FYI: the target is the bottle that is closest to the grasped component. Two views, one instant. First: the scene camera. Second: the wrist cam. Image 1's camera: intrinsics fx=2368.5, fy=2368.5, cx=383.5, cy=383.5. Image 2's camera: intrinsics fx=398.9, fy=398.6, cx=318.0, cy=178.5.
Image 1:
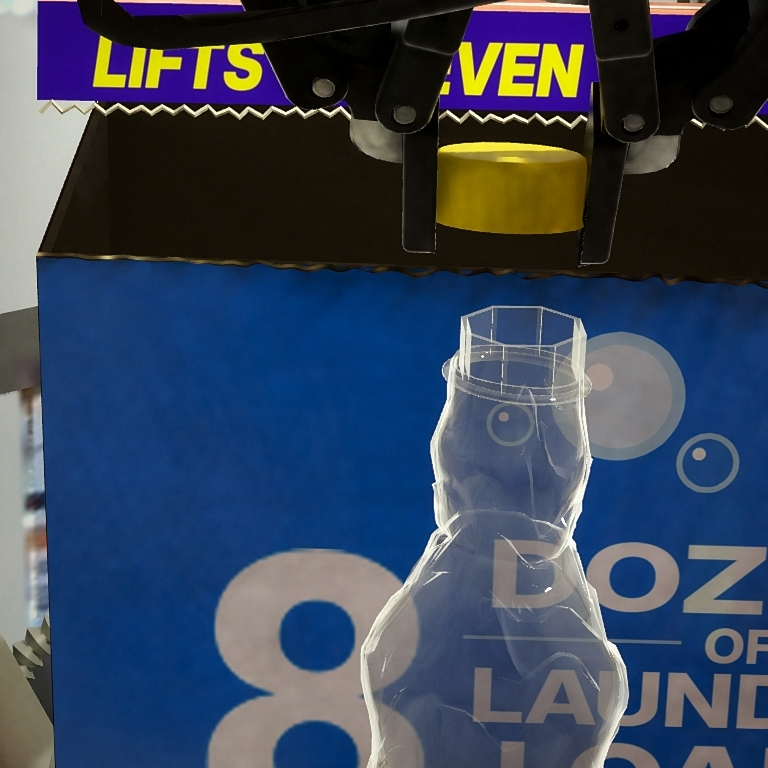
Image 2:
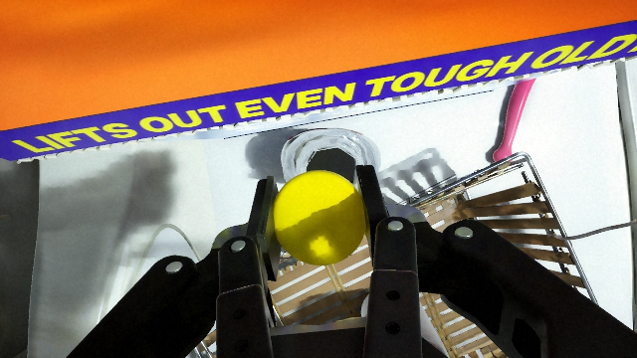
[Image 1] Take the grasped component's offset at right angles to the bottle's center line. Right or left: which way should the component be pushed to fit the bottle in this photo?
It should be pushed to the right.
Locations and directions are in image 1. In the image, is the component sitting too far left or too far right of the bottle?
Left
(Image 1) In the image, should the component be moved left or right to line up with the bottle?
Right
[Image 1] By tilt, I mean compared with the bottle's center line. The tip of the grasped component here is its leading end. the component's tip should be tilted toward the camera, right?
no
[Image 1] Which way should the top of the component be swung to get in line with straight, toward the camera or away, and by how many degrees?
Toward the camera, 6°
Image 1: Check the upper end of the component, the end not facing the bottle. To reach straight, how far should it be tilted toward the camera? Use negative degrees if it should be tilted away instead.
6°
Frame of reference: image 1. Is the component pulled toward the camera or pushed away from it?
pulled
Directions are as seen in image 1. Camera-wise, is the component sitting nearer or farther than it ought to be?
nearer
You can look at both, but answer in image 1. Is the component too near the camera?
Yes
